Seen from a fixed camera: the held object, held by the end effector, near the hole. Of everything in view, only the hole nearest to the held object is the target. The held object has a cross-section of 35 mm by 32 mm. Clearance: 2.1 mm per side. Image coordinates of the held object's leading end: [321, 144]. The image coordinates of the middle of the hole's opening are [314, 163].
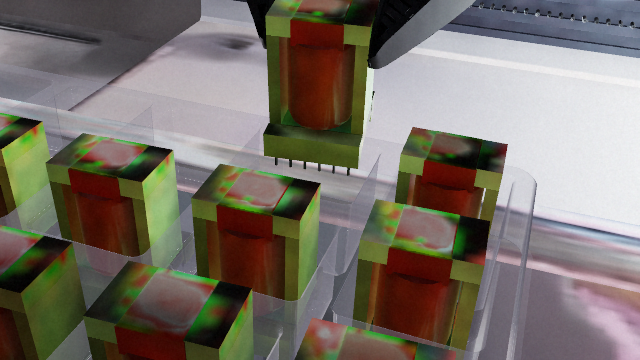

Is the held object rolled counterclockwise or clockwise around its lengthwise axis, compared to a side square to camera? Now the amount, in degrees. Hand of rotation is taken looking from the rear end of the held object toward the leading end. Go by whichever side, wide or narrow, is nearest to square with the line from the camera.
clockwise, 11°
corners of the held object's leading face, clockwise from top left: [295, 116], [363, 125], [349, 175], [274, 165]
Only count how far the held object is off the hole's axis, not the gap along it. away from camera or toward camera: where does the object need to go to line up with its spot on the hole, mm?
toward camera, 4.1 mm
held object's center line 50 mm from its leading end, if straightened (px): [327, 7]
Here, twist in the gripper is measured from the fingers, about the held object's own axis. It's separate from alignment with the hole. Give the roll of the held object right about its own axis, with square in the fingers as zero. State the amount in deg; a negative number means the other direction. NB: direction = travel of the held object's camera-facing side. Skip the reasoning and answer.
7
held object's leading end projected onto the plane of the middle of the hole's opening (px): [320, 157]
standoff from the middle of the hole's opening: 5.6 mm
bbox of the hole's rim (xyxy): [238, 128, 383, 205]
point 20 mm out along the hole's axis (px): [316, 113]
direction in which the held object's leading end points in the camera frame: [-0.02, 0.78, 0.63]
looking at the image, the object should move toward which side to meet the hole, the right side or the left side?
the left side
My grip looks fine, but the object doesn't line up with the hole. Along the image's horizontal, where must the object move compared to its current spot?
To the left of it.
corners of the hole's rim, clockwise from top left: [283, 128], [383, 148], [352, 205], [238, 179]
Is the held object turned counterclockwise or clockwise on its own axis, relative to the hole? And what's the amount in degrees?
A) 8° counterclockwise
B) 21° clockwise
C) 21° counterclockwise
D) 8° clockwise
A
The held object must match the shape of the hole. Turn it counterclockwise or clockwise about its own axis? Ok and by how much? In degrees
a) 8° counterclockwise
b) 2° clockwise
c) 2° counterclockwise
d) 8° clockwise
d
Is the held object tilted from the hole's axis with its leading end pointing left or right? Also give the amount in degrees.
right, 1°
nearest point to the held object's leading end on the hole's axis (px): [315, 150]
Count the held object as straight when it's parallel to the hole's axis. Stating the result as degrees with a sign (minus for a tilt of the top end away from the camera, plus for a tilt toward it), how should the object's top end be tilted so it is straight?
-6°
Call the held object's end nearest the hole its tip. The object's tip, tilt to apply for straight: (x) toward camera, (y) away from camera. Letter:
x
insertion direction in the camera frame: [-0.04, 0.84, 0.54]
